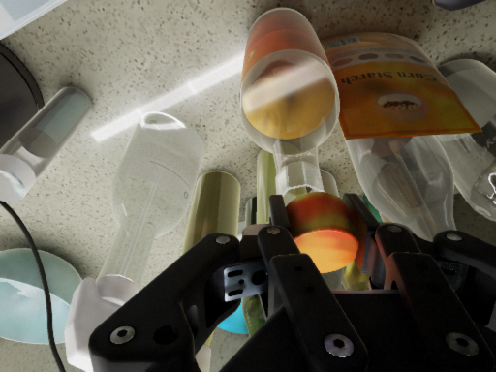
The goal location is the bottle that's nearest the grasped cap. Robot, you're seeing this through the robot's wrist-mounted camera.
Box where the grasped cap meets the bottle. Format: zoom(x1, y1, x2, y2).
zoom(250, 140, 370, 260)
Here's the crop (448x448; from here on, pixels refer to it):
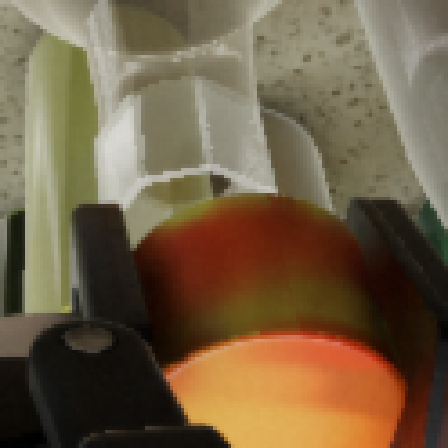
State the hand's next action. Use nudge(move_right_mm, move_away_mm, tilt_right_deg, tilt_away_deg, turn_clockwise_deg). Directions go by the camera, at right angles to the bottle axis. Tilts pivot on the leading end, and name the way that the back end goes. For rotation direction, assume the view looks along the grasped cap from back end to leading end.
nudge(-5.3, 2.4, -1, -1, 0)
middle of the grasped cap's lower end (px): [241, 277]
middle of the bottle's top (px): [193, 234]
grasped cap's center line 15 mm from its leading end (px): [259, 370]
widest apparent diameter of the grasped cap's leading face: 245 px
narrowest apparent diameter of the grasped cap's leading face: 165 px
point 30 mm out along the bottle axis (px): [216, 411]
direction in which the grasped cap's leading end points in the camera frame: [0.00, -0.66, 0.75]
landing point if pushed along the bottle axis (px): [230, 216]
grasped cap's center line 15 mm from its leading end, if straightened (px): [256, 369]
